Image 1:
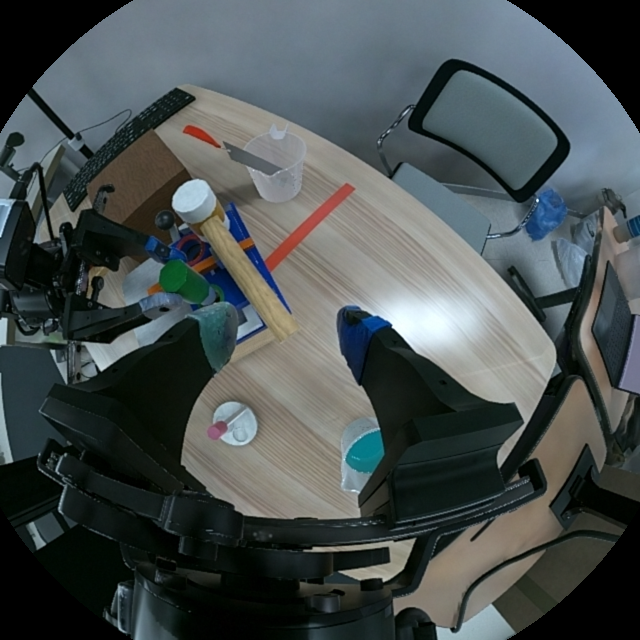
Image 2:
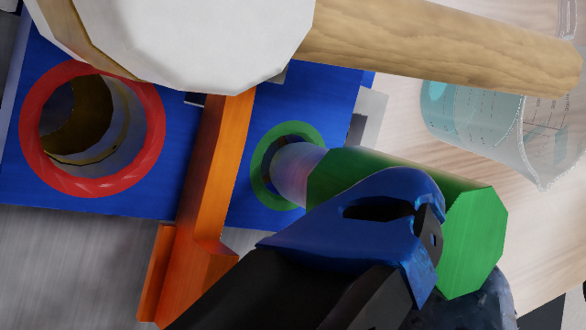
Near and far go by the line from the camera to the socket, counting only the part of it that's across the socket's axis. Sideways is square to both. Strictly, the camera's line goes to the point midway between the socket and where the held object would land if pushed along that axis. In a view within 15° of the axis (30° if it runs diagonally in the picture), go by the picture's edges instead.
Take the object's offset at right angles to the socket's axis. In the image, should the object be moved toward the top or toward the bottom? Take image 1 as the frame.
Bottom
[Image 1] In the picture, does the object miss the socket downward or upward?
It misses upward in the picture.
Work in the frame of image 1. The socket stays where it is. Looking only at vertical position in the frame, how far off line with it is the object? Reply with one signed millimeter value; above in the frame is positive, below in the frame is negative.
+0.9 mm
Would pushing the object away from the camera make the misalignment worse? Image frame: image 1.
Yes
